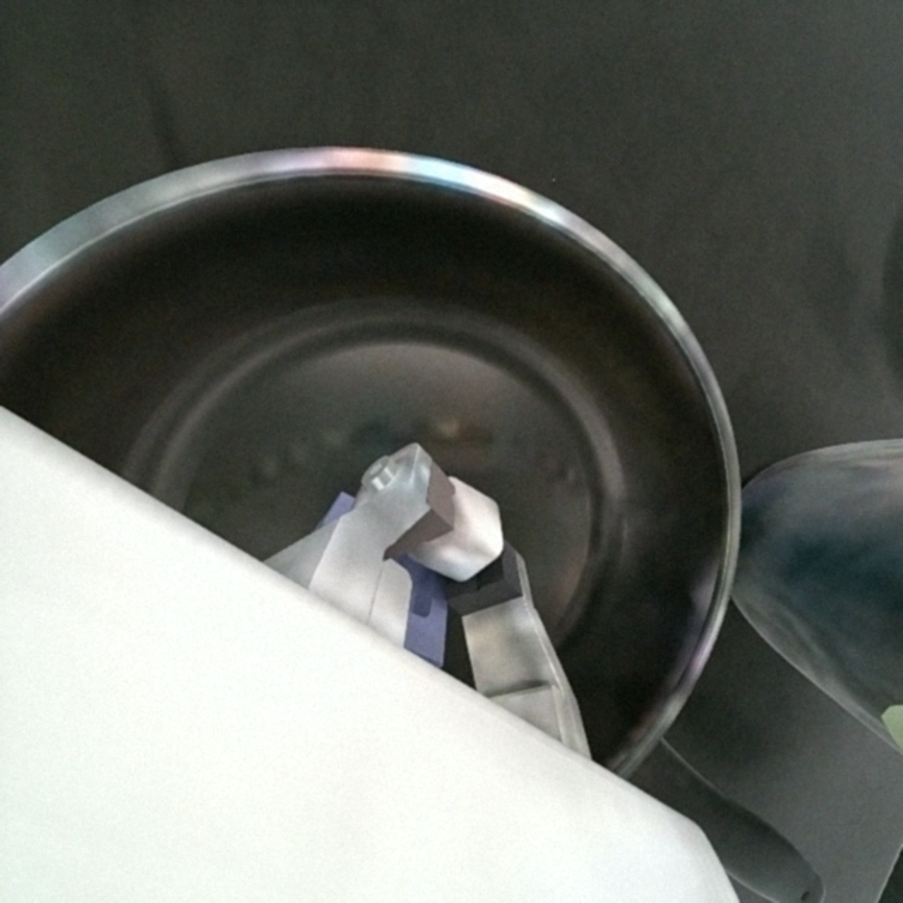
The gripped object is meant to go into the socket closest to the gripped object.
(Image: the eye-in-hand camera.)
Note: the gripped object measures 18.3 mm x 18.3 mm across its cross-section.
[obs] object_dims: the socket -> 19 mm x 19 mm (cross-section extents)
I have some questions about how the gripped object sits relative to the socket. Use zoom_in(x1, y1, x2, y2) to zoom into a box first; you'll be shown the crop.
zoom_in(310, 480, 520, 690)
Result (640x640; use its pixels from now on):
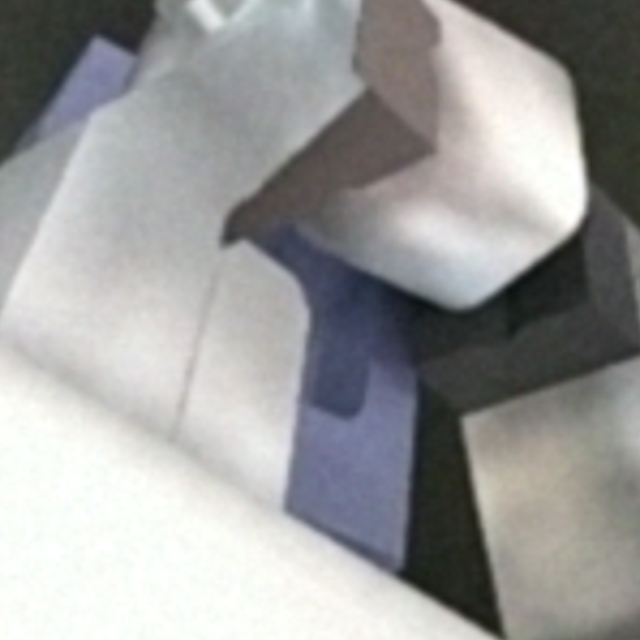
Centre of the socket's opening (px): [291, 291]
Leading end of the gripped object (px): [380, 201]
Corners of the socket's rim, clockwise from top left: [230, 170], [384, 251], [362, 429], [173, 342]
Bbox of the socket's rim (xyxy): [173, 170, 384, 429]
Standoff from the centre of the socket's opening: 13 mm
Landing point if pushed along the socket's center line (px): [302, 275]
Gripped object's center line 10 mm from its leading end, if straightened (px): [445, 139]

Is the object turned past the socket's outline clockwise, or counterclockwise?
counterclockwise

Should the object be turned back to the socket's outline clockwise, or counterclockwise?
clockwise

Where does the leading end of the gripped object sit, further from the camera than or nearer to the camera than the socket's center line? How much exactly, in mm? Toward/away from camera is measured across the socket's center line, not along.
2 mm further

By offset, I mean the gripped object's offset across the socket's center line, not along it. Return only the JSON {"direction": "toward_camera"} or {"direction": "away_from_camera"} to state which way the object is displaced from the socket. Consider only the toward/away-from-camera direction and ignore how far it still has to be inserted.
{"direction": "away_from_camera"}

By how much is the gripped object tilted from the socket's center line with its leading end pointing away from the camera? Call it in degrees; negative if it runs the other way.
2

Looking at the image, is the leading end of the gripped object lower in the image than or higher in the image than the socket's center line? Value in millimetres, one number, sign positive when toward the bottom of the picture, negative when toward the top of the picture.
0
